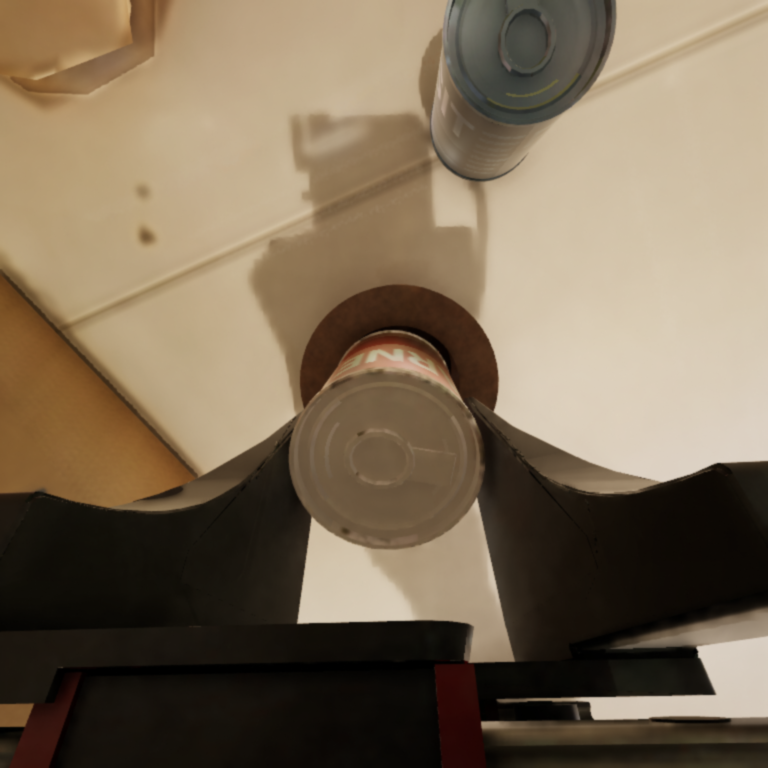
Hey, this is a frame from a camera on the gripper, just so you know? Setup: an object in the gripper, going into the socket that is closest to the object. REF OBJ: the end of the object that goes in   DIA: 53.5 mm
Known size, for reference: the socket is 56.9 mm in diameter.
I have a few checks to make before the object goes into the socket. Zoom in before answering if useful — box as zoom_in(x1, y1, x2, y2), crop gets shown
zoom_in(300, 280, 510, 490)
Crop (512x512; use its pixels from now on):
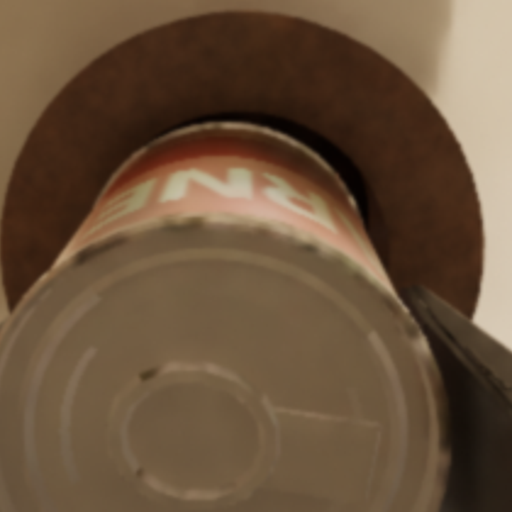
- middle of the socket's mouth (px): (239, 261)
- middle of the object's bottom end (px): (225, 263)
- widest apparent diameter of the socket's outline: 299 px
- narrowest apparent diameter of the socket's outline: 287 px
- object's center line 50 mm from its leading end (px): (218, 355)
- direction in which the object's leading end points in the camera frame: [0.04, -0.25, 0.97]
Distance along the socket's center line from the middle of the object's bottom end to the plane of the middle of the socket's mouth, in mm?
Hard to tell when looking along the axis: about 0 to 8 mm. A side view would help.
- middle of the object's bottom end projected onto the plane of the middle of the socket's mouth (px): (225, 260)
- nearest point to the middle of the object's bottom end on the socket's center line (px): (238, 264)
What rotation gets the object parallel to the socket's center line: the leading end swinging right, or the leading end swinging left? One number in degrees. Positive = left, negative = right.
-1
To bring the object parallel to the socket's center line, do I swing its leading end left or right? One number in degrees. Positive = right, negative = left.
1
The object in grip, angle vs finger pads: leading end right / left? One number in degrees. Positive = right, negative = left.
0
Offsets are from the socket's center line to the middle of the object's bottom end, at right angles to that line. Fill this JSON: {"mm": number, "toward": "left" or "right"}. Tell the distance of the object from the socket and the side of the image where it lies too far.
{"mm": 2.6, "toward": "left"}
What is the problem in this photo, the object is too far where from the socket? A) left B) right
A
